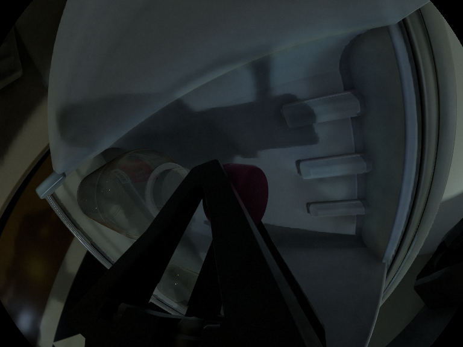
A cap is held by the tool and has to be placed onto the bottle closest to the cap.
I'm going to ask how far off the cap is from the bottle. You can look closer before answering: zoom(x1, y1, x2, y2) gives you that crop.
zoom(120, 100, 270, 250)
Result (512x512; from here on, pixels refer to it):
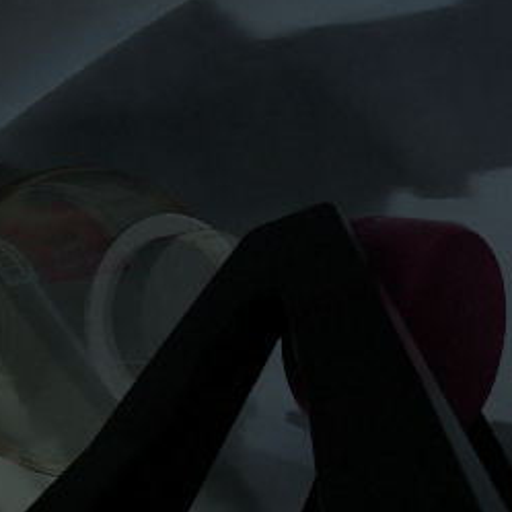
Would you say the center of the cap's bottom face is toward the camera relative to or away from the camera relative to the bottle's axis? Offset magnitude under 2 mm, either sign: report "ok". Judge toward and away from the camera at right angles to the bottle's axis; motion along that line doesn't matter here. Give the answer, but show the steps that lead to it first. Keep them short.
Leading end at x=358, y=324, bottle at x=216, y=316
Gap along the axis ≈ 15.3 mm
Pushed straight on, it lands at x=281, y=326
Its miss has a component of 64.4 px away from the camera
Scale that way ≈ 4.9 px/mm
Offset = 64.4 / 4.9 = 13.1 mm
=> Away
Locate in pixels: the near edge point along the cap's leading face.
x=278, y=327
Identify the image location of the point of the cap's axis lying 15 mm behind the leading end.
x=449, y=341
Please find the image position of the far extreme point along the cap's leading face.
x=419, y=320
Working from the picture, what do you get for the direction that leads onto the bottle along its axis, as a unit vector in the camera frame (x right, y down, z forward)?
[-0.81, 0.10, 0.57]
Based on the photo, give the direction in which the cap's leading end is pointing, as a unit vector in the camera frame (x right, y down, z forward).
[-0.79, -0.08, 0.61]
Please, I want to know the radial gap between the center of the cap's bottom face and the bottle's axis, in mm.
13.3 mm
